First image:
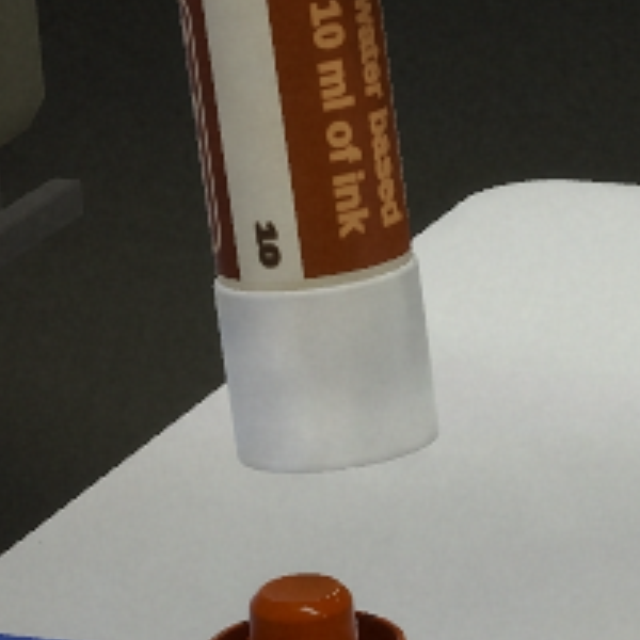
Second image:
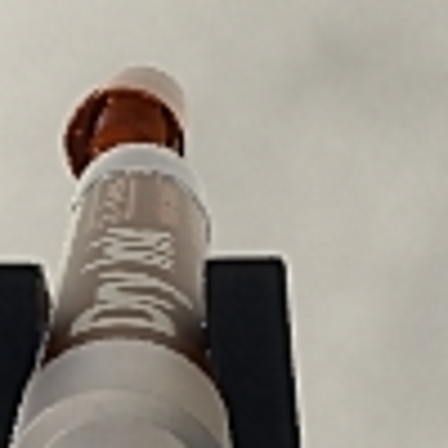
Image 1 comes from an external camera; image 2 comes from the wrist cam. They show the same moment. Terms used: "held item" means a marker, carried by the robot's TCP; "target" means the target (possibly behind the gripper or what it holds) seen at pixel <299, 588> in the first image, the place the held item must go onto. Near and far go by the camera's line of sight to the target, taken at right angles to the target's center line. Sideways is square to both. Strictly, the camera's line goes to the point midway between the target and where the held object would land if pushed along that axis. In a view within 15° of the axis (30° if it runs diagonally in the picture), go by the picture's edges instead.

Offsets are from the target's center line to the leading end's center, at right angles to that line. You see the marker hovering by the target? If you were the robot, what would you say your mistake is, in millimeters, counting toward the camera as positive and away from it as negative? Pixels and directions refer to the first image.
-4 mm
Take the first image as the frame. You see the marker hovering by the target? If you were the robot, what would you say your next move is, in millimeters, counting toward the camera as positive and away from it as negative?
+4 mm
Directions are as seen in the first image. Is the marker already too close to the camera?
No
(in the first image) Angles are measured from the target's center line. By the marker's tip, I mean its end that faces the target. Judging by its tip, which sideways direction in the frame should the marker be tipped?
Left
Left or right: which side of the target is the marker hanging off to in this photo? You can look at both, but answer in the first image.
right
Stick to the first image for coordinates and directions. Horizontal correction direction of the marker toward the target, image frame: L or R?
L
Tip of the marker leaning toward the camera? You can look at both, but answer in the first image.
Yes
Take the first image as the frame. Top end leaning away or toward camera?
away
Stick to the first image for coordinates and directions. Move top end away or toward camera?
toward
